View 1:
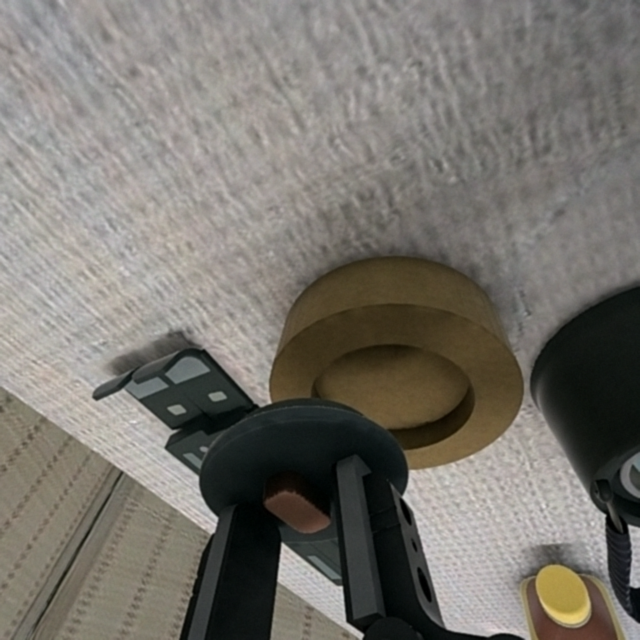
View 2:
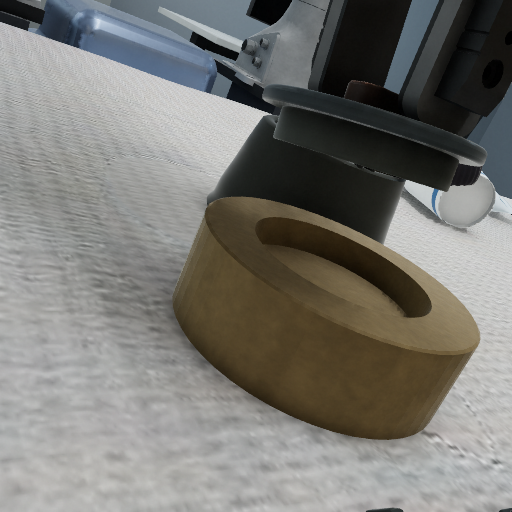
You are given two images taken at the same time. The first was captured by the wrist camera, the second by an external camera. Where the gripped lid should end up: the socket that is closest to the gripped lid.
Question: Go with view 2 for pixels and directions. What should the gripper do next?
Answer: Swing the gripped lid's back end 7 deg to the right and 8 deg nearer to the camera, pivoting on its leading end. Move the gripped lid 9 mm to the right and 33 mm further from the camera. Then push it straight in.
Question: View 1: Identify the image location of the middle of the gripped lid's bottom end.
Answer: (304, 453)
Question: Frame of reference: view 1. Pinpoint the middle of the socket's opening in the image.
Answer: (390, 404)
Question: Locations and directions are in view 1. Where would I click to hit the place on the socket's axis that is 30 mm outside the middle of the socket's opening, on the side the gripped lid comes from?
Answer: (392, 471)
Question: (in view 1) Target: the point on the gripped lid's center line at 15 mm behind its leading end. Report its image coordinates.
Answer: (305, 496)
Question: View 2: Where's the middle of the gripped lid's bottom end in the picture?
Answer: (358, 164)
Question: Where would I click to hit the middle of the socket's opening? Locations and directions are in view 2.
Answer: (343, 262)
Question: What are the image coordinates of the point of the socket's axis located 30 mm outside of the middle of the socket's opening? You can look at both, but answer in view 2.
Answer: (382, 184)
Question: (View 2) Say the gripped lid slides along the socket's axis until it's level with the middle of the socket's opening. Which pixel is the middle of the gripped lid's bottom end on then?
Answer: (303, 279)
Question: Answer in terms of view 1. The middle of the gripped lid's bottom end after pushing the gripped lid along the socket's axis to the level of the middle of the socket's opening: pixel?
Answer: (317, 369)
